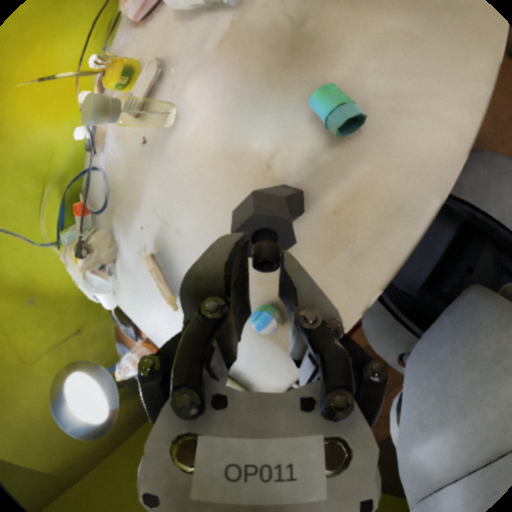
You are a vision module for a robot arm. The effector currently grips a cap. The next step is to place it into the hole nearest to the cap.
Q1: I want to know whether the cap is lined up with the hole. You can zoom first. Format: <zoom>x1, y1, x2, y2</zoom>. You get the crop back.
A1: <zoom>200, 200, 300, 300</zoom>
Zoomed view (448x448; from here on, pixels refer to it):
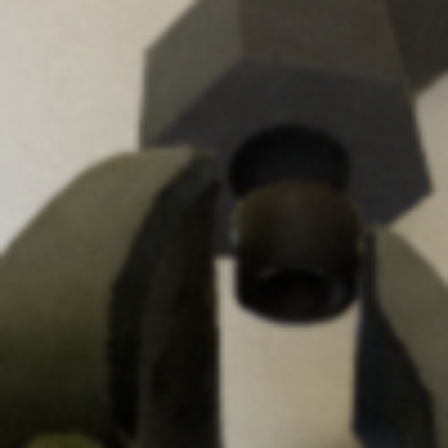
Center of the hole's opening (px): (289, 173)
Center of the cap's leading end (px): (297, 221)
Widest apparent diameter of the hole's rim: 122 px
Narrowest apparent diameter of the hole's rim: 91 px
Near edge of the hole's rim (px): (285, 125)
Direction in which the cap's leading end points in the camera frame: [0.05, -0.80, 0.60]
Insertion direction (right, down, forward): [-0.03, -0.71, 0.70]
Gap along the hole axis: 14.8 mm
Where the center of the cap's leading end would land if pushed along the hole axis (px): (290, 146)
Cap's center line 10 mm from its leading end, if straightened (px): (302, 279)
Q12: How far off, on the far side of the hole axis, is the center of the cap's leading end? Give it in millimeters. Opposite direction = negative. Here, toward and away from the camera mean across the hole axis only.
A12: -5.0
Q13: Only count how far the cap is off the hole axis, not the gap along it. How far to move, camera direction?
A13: 5.0 mm away from the camera.
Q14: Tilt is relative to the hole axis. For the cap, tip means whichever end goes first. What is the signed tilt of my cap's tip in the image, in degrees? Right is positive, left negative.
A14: 5°
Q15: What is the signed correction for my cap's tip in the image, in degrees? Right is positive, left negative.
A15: -5°
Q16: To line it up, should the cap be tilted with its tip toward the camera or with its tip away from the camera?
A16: Tilt it 7° with its tip away from the camera.
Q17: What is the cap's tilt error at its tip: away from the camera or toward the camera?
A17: The tip is off by 7° toward the camera.
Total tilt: 9°
